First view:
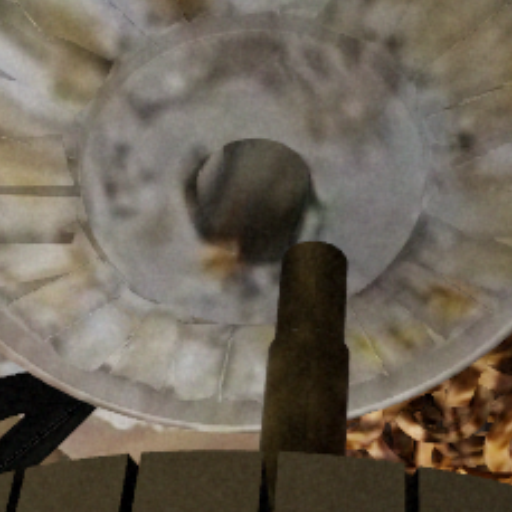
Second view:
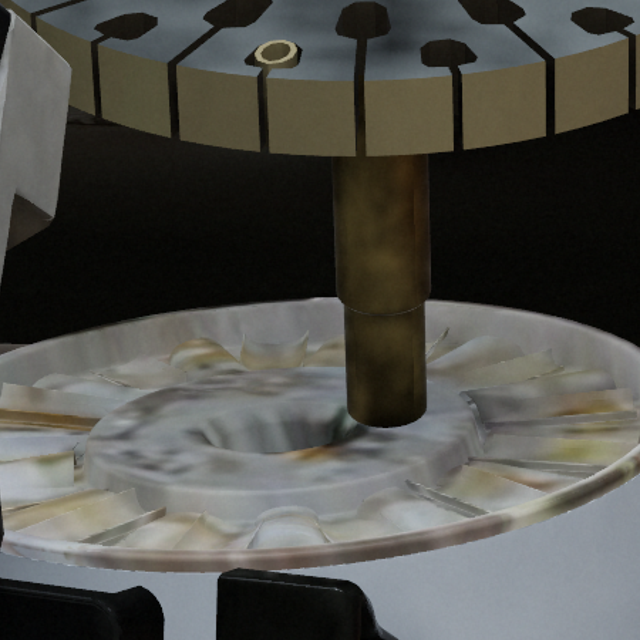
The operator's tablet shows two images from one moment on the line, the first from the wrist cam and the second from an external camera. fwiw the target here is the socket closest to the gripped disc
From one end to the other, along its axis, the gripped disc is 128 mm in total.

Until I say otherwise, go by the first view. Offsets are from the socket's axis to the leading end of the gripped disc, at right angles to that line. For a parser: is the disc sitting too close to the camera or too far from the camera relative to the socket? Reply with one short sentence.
It is too far from the camera.
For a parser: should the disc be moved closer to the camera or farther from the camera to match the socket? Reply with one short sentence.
It should be moved closer to the camera.
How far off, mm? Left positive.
-10.4 mm
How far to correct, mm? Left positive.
10.4 mm
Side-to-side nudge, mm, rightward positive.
-10.4 mm
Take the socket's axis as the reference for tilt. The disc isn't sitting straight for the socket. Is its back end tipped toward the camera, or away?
Away
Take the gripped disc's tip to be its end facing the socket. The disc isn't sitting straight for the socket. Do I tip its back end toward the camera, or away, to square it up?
Toward
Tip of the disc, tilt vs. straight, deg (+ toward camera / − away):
9°
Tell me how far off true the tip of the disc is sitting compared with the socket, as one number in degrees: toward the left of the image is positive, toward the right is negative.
-8°
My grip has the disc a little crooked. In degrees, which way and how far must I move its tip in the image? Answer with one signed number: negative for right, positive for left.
8°
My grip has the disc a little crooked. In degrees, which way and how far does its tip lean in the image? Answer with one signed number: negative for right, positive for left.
-8°
